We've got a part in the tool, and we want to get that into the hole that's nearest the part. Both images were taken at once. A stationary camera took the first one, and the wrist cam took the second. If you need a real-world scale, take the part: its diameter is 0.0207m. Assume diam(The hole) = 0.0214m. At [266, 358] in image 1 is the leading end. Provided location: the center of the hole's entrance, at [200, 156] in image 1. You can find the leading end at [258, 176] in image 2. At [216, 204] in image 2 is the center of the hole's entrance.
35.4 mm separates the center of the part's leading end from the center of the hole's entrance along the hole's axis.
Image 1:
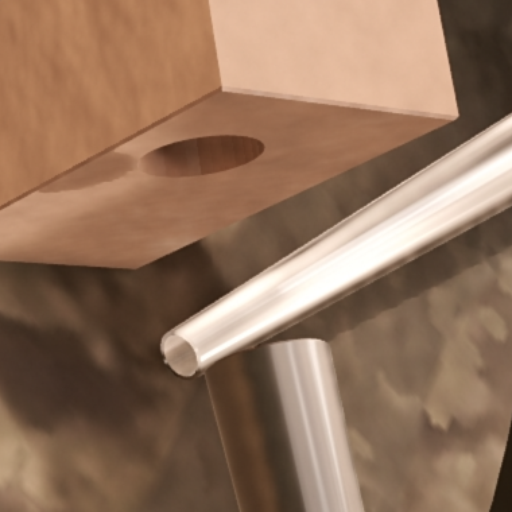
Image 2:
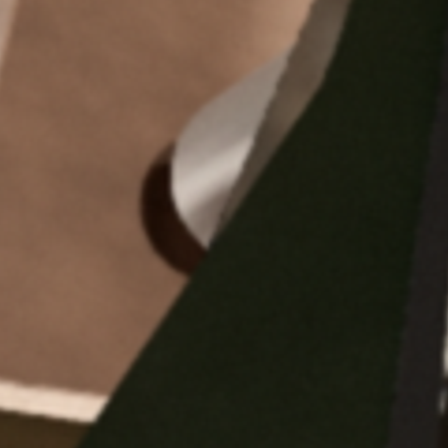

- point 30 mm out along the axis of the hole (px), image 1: [227, 331]
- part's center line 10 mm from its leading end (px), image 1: [280, 417]
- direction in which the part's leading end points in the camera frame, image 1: [-0.20, -0.92, 0.33]
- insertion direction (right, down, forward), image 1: [-0.13, -0.94, 0.31]
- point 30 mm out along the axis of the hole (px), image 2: [282, 160]
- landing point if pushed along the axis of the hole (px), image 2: [183, 226]
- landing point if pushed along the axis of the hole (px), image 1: [234, 151]
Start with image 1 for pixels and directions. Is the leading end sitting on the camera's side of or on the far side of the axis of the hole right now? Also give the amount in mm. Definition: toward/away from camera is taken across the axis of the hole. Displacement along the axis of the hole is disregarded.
0.1 mm to the camera's side
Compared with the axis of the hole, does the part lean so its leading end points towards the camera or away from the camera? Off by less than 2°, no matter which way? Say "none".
none
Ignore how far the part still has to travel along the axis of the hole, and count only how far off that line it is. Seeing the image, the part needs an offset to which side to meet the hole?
The left
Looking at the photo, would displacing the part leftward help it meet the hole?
Yes
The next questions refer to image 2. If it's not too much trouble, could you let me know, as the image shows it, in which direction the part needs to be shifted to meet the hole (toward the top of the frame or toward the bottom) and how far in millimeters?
Toward the top of the frame, 3.3 mm
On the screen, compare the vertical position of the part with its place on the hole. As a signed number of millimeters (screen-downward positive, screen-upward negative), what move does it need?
-3.3 mm
